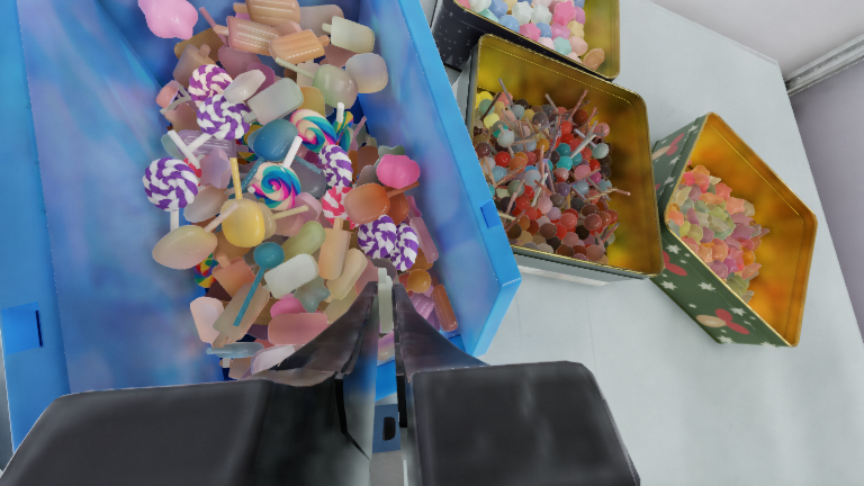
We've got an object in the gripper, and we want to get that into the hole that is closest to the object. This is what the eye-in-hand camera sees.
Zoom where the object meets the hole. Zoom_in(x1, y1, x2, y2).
zoom_in(210, 176, 520, 486)
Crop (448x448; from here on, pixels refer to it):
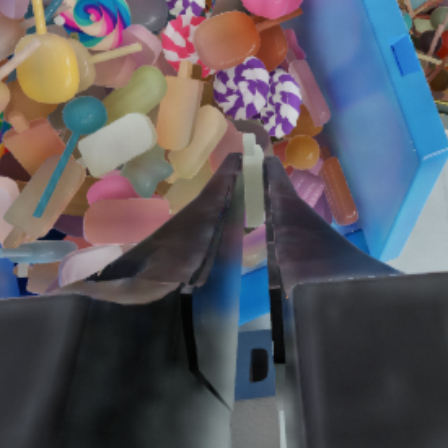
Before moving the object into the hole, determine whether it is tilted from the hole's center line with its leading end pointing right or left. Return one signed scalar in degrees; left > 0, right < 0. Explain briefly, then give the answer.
Leading end at (256, 219)
30 mm back along its center line: (252, 142)
If it were straight, that would be at (251, 136)
The difference has a component of 0.3 px right
At about 3.19 px/mm, that's 0.3 / 3.19 = 0.1 mm
Its tail end leans asin(0.1 / 30) = 0° that way
Answer: 0
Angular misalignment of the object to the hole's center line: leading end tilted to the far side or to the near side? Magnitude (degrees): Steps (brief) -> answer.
If it were straight, the object would be seen about 61° from end-on
It's seen about 52° from end-on
Its tail end leans 61 - 52 = 9° to the near side, so its leading end points to the far side
Answer: Far side, 9°
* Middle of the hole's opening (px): (259, 364)
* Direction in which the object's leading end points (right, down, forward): [-0.02, 0.92, 0.39]
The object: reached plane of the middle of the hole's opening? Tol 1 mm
No
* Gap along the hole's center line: 58.0 mm
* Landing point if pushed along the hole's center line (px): (263, 361)
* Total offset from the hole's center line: 1.9 mm
